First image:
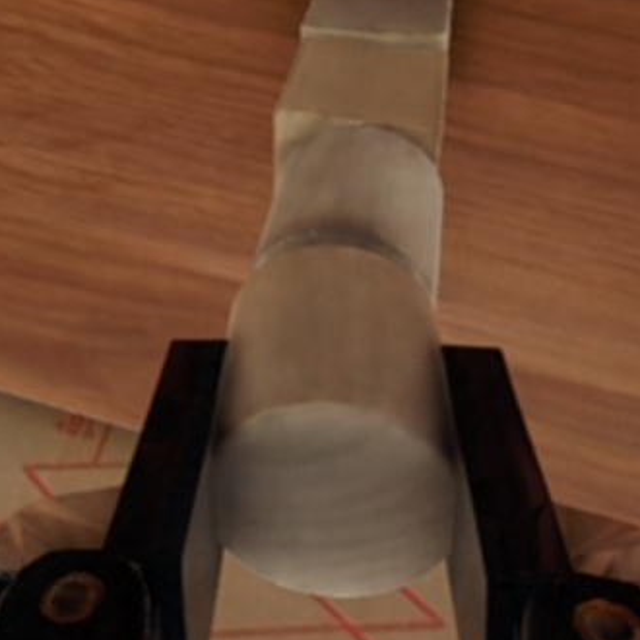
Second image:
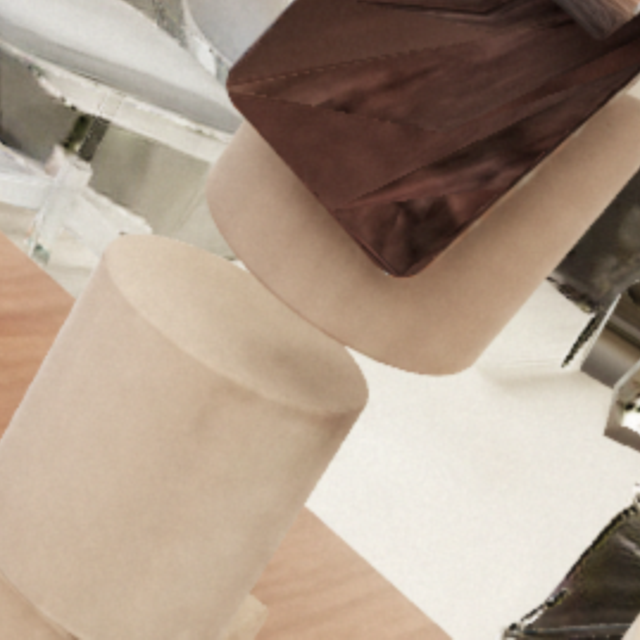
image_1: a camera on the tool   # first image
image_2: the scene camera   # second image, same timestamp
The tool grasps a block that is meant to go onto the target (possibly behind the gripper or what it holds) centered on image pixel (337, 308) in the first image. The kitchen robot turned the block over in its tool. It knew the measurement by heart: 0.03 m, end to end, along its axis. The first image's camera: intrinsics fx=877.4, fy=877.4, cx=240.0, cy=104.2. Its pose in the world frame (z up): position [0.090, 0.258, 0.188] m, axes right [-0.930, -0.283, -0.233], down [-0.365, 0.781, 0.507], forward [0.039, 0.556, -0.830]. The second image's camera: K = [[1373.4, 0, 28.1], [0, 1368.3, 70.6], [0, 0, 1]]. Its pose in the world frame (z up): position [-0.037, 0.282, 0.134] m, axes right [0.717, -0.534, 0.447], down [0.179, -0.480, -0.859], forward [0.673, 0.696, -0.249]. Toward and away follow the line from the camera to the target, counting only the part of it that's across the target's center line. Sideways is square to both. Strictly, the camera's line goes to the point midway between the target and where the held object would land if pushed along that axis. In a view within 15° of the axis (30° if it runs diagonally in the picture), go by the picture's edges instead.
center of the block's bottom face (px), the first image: (333, 330)
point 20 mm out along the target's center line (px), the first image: (316, 414)
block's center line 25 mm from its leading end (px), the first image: (332, 474)
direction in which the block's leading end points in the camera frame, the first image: [0.10, -0.41, 0.91]
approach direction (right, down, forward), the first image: [0.23, -0.51, 0.83]
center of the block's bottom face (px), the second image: (339, 262)
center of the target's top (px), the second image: (238, 315)
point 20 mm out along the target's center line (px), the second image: (344, 138)
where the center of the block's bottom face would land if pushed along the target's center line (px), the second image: (285, 351)
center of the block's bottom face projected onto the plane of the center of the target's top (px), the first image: (343, 281)

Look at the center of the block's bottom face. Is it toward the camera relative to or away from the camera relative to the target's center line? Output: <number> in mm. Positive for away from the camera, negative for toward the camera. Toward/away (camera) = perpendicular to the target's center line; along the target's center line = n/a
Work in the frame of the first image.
-6

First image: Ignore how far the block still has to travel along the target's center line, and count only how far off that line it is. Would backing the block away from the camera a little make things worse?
No

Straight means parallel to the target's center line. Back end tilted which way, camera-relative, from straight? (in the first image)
Toward the camera.

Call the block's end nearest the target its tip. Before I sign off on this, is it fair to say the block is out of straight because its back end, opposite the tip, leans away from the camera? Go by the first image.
No

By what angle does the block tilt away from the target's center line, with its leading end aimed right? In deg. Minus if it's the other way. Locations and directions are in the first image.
-7.0

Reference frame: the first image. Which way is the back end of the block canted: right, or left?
It's canted right.

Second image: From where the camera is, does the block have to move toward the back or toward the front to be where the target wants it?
back
